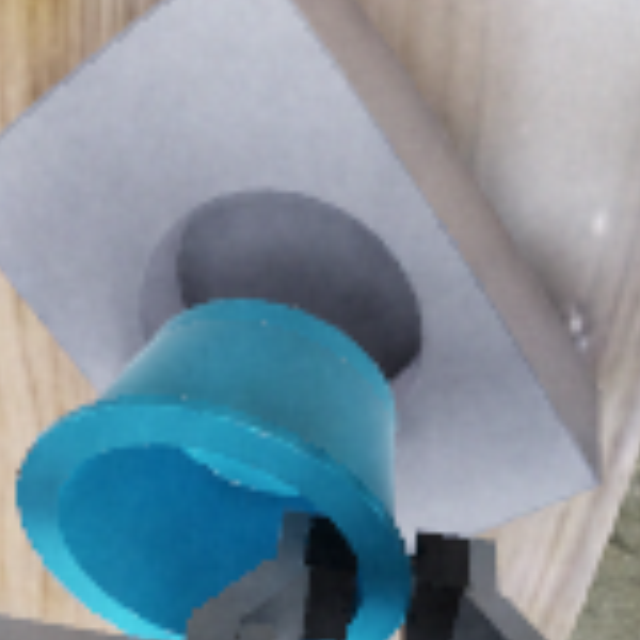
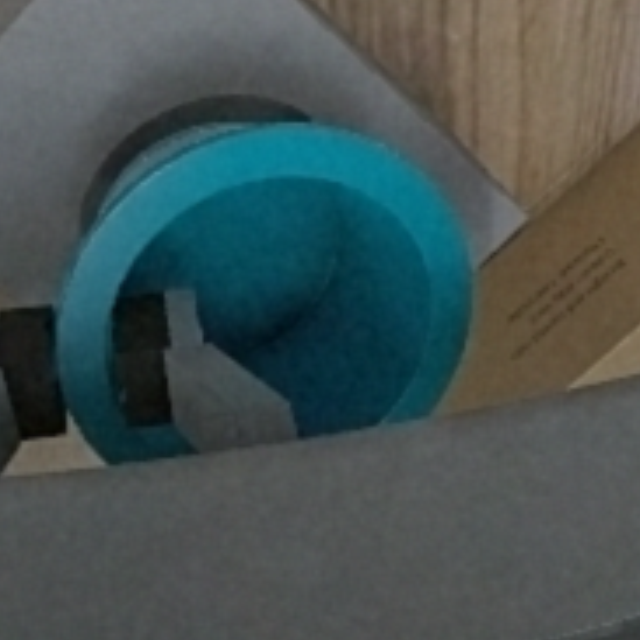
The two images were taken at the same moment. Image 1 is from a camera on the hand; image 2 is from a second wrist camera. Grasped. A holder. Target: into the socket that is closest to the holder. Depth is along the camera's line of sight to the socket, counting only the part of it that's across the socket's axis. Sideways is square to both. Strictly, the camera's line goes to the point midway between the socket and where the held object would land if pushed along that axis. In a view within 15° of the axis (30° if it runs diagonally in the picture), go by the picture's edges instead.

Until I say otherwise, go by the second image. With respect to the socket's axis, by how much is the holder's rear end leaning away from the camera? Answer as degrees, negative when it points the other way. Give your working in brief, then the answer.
Leading end at [220, 246]
30 mm back along its center line: [257, 307]
If it were straight, that would be at [262, 337]
The difference has a component of 26.1 px nearer to the camera
At about 3.9 px/mm, that's 26.1 / 3.9 = 6.7 mm
Its rear end leans asin(6.7 / 30) = 13° that way, so its leading end points further from the camera
Final answer: -13

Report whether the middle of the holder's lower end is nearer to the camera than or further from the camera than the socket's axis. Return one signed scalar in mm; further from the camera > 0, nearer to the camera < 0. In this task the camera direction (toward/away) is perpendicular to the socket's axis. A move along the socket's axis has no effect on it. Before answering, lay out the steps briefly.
The second image: leading end at [220, 246], socket at [217, 220]
The first image: leading end at [267, 403], socket at [276, 329]
Let g be the gap along the axis, d the offset away from the second image's camera, and s the offset to the right in the second image
s ≈ -1.8 mm
In the second image it looks 5.2 mm out along the axis: 0.6 g + 0.8 d + 0.01 s = 5.2
In the first image it looks 14.2 mm out along the axis: 0.49 g - 0.67 d + 0.55 s = 14.2
Solving: g = 19.7 mm, d = -8.3 mm
Final answer: -8.3
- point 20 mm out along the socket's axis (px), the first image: [250, 370]
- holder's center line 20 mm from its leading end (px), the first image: [240, 472]
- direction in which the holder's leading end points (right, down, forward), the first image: [0.25, -0.77, 0.59]
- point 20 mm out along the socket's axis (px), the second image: [241, 271]
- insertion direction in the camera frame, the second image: [-0.24, -0.47, 0.85]
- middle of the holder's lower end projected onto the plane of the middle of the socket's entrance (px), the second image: [198, 197]
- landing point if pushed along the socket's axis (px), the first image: [290, 361]

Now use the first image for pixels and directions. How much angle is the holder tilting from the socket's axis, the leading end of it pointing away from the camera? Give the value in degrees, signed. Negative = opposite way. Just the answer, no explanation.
-12

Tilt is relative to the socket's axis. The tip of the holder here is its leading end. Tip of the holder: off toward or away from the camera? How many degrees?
Toward, 12°
